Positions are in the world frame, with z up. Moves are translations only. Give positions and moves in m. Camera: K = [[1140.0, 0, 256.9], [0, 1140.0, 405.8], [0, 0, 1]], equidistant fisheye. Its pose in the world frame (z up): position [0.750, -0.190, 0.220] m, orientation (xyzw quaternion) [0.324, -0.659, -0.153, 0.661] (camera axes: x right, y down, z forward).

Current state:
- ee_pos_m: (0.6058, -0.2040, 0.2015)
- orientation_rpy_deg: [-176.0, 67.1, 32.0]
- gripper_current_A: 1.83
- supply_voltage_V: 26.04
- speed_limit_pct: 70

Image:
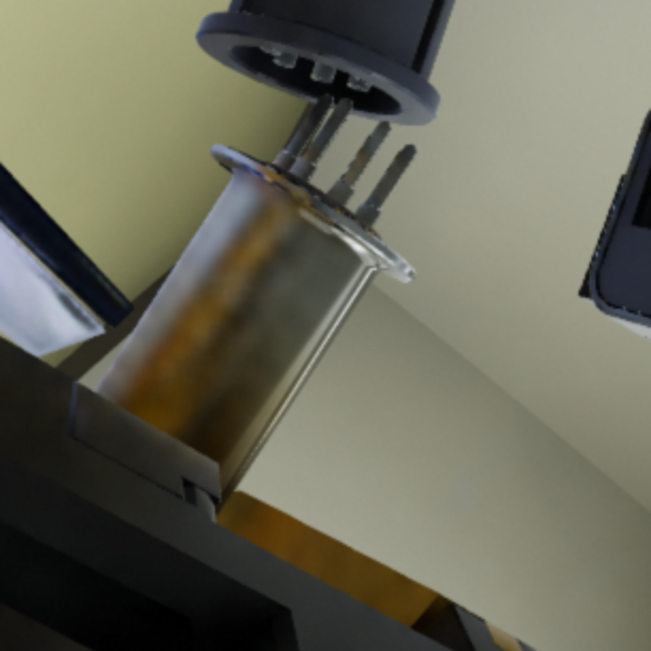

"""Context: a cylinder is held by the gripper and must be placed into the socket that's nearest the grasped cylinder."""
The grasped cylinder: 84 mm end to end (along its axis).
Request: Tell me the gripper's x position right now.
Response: 0.6058 m
